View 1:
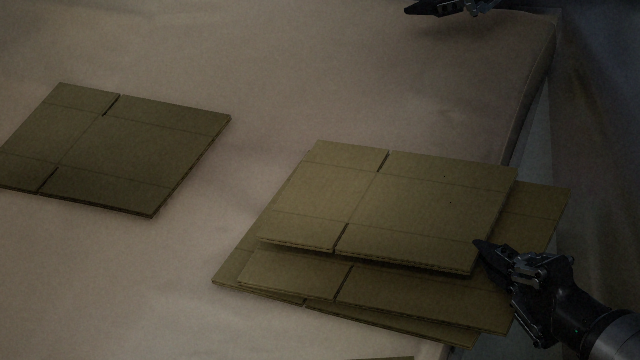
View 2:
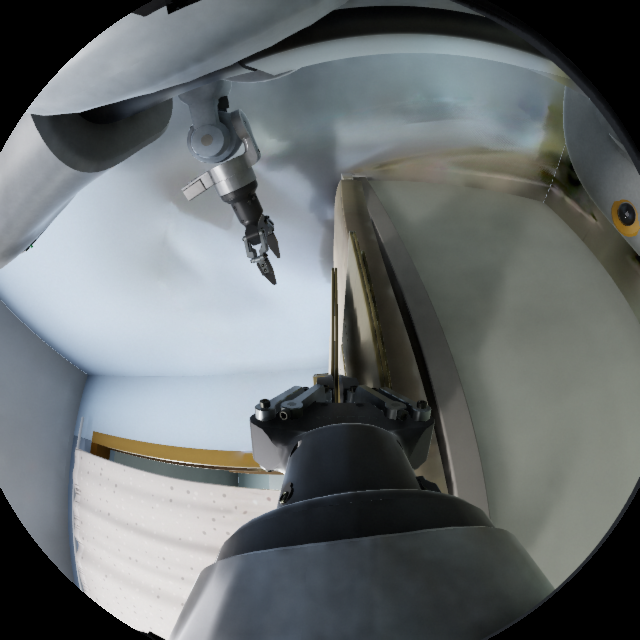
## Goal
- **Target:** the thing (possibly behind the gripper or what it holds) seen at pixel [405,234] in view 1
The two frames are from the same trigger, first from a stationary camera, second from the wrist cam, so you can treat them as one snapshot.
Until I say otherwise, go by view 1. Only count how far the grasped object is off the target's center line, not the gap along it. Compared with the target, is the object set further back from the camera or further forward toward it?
Further back
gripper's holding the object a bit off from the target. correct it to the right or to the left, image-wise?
to the right
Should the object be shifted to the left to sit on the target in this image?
No
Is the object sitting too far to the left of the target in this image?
Yes
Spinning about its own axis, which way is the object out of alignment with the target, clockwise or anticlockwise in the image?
It's out anticlockwise.
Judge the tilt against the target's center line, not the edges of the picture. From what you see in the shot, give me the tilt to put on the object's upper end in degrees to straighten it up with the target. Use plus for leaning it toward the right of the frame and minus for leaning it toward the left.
-4.3°
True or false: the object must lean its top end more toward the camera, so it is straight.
True
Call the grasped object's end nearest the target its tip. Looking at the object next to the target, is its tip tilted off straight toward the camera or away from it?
Its tip is tilted off toward the camera.
